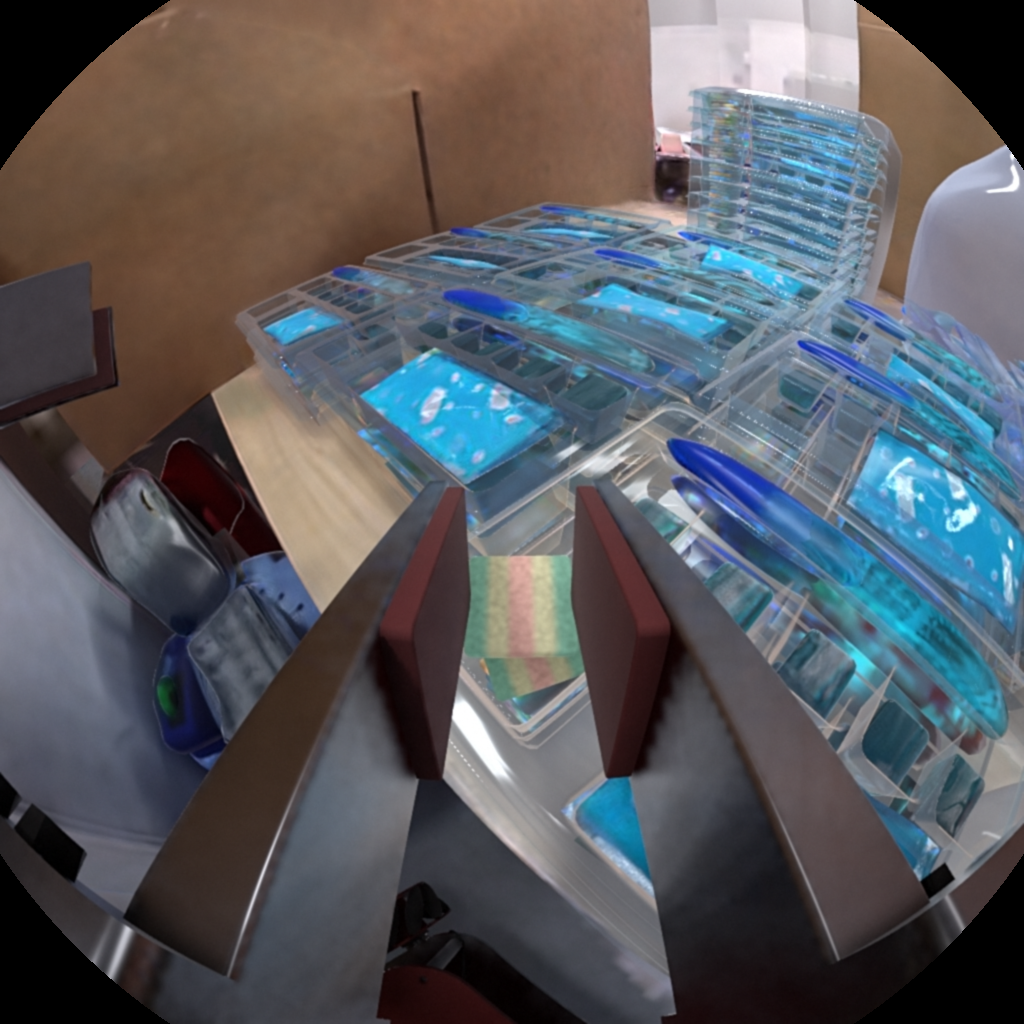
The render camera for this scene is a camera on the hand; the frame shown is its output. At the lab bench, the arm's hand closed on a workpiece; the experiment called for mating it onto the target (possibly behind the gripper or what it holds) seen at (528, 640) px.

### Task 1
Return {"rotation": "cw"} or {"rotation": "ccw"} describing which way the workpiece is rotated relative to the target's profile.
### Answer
{"rotation": "cw"}
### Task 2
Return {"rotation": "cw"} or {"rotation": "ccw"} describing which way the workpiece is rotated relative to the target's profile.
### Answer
{"rotation": "cw"}
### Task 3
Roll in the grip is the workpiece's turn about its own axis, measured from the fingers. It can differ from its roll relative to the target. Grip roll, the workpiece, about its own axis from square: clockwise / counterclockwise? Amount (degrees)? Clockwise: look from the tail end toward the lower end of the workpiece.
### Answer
0°
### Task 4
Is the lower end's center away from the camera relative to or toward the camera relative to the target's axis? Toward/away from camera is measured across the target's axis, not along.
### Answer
Away
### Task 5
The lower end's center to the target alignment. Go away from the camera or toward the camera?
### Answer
Toward
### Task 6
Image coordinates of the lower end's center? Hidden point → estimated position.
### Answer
[520, 607]
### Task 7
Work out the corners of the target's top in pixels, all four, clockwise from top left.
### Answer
[469, 614], [555, 586], [591, 668], [496, 700]
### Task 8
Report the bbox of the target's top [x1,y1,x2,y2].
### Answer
[469, 586, 591, 700]
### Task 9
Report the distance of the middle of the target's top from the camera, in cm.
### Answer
9.4 cm
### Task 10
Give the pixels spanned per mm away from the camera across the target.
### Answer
4.2
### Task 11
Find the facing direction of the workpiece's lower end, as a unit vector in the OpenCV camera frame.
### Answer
[0.01, 0.66, 0.75]
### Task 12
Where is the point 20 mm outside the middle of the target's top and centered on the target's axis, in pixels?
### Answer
[520, 596]
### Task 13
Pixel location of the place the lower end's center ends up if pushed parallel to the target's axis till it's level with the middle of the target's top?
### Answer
[525, 633]
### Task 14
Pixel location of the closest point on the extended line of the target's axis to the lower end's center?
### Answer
[523, 615]
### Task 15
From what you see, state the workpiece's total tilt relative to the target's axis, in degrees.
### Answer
5°
